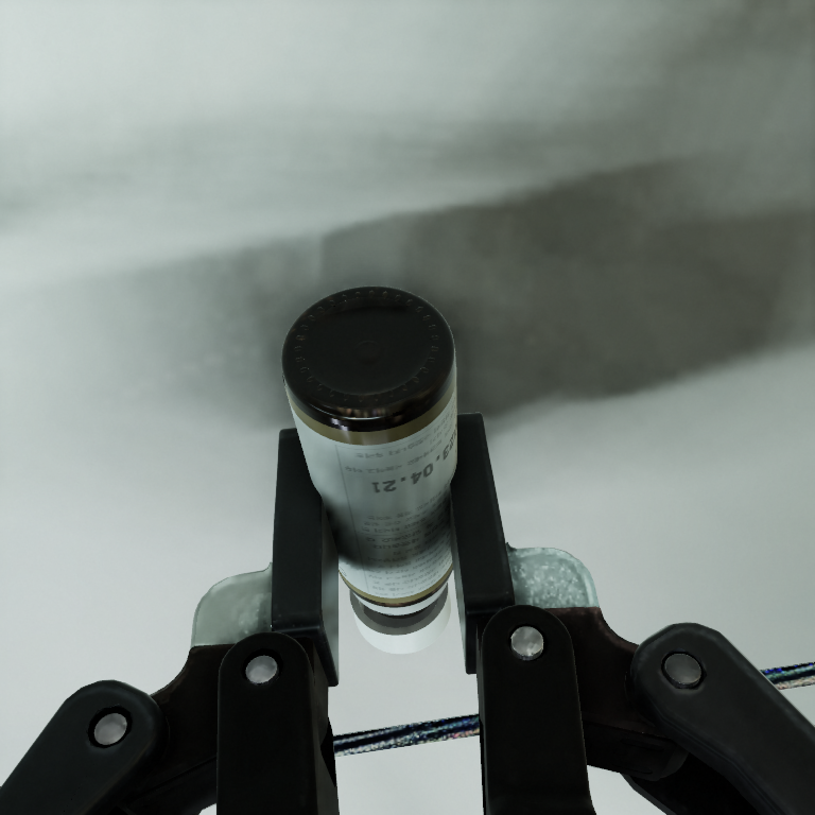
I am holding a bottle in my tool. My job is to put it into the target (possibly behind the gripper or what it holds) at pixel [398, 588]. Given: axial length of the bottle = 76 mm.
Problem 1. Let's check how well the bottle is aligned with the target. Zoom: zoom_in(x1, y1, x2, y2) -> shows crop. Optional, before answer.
zoom_in(250, 410, 570, 730)
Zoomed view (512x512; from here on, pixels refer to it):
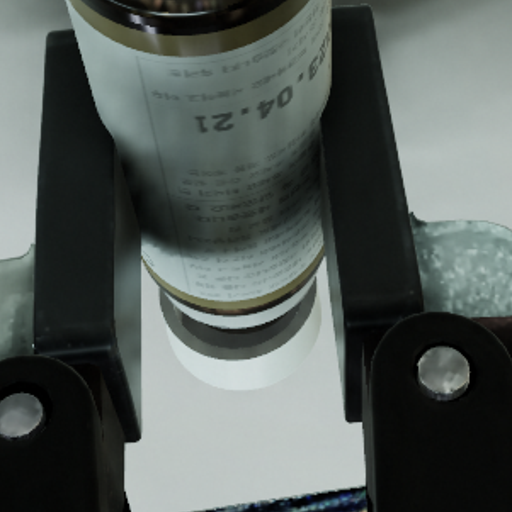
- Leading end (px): (240, 275)
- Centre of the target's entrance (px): (237, 286)
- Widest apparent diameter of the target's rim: 134 px
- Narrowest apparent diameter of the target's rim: 118 px
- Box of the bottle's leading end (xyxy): [178, 219, 302, 335]
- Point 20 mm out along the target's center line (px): (220, 208)
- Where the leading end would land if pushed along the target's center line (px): (244, 295)
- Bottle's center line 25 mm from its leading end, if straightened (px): (218, 171)
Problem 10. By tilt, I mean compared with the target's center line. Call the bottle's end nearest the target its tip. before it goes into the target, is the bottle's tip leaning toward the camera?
no
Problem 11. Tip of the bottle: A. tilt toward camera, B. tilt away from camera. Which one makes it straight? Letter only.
A
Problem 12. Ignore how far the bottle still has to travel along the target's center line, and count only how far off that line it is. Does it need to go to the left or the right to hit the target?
left
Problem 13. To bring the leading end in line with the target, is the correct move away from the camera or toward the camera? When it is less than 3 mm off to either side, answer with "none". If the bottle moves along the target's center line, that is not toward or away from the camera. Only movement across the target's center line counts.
none
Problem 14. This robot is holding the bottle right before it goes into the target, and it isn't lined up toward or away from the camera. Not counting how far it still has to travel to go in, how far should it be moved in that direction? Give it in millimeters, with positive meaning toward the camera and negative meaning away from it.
-1.6 mm
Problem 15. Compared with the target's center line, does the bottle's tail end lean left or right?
Right
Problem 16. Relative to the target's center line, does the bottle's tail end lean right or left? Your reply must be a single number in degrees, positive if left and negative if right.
-2
